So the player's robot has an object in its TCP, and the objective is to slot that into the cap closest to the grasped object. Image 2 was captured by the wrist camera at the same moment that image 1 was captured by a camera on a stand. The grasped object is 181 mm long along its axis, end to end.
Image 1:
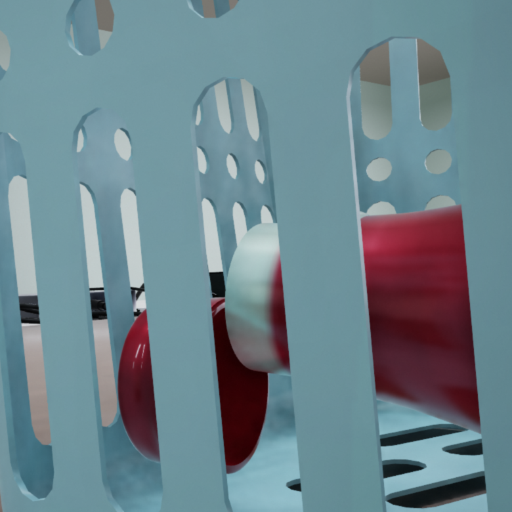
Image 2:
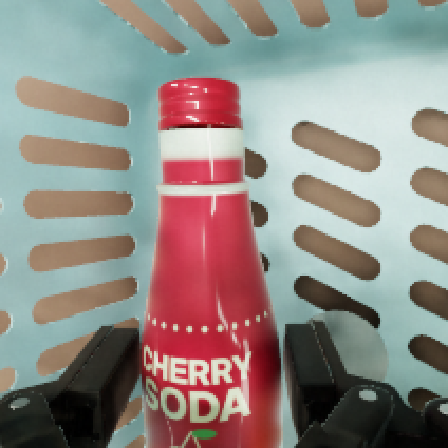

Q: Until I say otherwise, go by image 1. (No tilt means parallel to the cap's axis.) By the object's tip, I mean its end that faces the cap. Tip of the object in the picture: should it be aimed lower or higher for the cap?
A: lower

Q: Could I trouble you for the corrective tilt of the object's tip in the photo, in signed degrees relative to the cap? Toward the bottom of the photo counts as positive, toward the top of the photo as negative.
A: +6°

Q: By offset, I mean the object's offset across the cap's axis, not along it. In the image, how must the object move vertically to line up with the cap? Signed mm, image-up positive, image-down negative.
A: -16.6 mm

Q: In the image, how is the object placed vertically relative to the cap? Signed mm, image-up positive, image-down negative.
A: +16.6 mm

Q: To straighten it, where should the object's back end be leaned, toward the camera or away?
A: It should be leaned away from the camera.

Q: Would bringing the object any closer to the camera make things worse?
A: No

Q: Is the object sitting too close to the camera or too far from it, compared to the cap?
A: Too far
